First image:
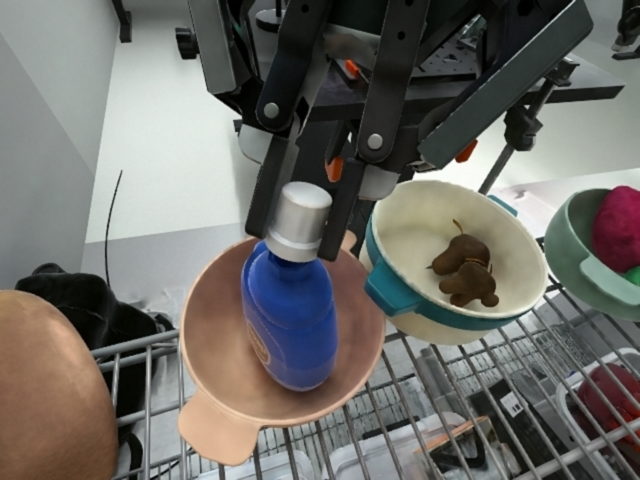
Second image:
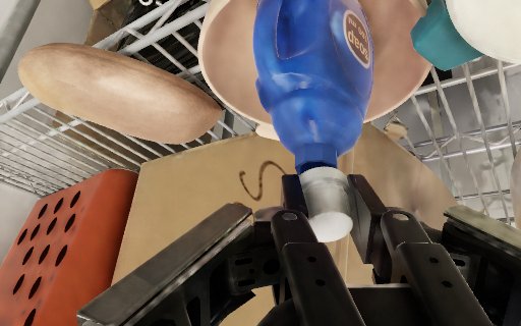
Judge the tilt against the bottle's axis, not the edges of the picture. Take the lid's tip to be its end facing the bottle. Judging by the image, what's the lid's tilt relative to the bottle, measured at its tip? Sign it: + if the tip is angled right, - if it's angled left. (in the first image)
-12.7°

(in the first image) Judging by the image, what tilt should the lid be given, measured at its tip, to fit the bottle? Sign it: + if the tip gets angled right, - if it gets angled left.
12.7°

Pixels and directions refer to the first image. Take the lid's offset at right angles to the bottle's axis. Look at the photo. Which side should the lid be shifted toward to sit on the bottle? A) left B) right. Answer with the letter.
A

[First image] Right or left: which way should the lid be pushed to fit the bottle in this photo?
It should be pushed to the left.

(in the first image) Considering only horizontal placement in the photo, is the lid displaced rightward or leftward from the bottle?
It's displaced rightward.

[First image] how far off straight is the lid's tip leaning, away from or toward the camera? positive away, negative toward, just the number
-16.1°

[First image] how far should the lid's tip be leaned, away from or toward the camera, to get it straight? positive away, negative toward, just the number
+16.1°
